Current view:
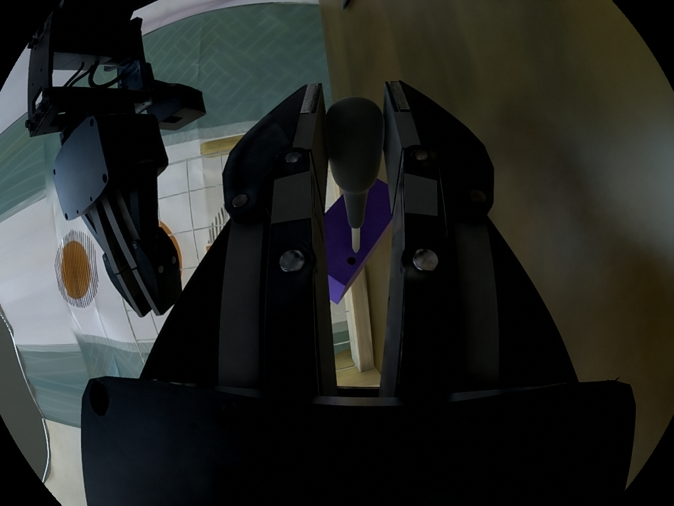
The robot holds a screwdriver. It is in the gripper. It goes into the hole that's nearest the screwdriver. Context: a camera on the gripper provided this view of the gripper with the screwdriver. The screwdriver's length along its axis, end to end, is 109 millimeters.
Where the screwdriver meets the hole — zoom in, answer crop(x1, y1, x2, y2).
crop(310, 190, 410, 290)
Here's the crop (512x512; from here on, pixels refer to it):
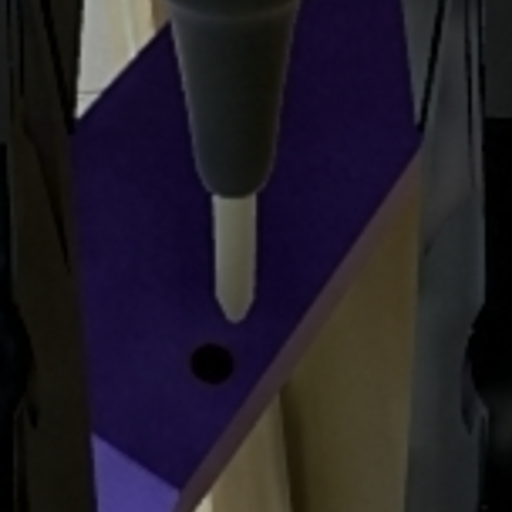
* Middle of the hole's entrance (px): [212, 363]
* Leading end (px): [235, 313]
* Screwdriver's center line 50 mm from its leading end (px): [233, 86]
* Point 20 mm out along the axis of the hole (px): [239, 289]
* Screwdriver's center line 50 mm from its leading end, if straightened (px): [322, 78]
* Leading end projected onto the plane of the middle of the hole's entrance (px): [233, 320]
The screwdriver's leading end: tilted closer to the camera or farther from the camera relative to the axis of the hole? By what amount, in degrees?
Farther, 5 deg
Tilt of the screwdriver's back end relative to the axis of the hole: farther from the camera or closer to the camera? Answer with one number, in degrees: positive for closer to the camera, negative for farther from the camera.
5
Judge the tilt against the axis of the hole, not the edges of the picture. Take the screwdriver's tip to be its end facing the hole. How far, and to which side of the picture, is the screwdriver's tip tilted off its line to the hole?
9° to the right
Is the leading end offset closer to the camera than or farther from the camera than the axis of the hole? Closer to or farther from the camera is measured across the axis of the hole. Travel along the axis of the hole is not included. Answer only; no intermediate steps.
Farther
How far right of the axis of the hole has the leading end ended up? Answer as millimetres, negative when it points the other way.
0.6
